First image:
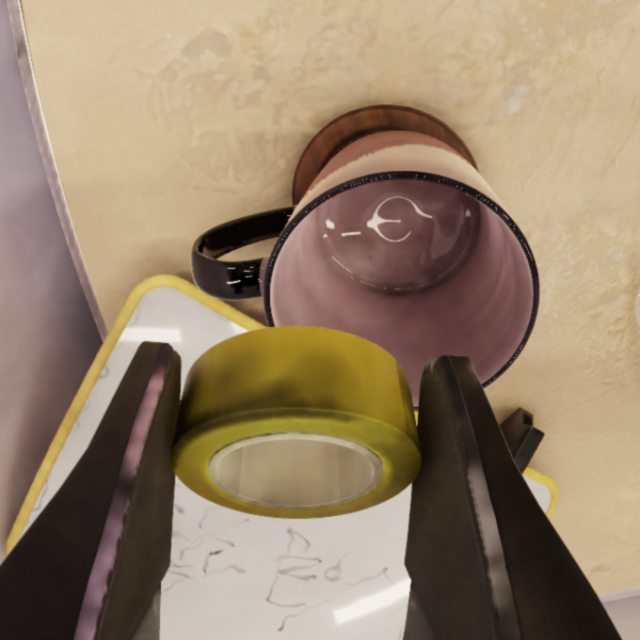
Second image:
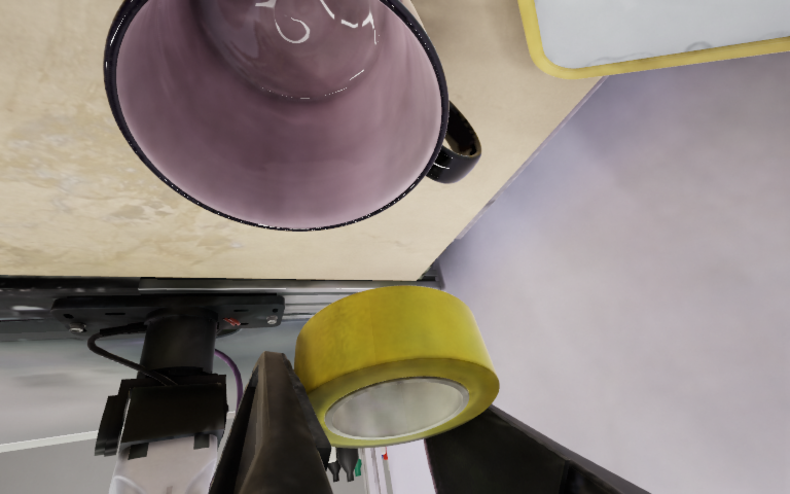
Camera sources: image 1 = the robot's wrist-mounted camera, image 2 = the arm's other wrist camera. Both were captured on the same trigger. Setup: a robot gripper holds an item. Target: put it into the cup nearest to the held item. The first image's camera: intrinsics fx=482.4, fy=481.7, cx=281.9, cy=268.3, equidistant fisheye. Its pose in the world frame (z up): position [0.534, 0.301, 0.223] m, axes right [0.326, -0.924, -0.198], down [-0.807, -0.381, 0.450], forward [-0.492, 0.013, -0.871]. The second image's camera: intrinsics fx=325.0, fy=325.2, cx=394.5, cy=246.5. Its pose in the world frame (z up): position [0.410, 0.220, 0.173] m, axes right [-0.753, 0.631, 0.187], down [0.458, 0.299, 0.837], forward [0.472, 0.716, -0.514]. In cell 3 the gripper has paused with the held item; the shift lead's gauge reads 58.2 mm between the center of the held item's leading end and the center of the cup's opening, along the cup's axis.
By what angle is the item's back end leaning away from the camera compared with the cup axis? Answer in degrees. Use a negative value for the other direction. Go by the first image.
12
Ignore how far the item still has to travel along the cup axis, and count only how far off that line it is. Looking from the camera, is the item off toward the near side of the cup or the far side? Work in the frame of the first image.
Near side
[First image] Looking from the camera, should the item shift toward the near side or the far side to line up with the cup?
Far side
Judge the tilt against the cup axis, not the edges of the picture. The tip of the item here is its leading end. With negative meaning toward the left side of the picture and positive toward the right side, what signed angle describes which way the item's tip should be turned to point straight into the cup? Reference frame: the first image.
+9°
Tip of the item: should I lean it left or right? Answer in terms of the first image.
Right.
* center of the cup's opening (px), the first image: (402, 309)
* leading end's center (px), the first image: (296, 401)
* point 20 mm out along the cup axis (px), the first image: (403, 346)
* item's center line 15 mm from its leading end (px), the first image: (295, 465)
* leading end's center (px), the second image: (388, 343)
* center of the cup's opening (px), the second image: (302, 140)
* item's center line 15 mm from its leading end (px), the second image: (396, 400)
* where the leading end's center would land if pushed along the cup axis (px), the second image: (359, 182)
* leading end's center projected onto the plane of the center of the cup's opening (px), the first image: (329, 273)
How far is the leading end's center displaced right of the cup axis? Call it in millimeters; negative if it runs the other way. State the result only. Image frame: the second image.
16.7
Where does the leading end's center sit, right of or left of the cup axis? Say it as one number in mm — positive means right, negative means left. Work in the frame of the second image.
16.7
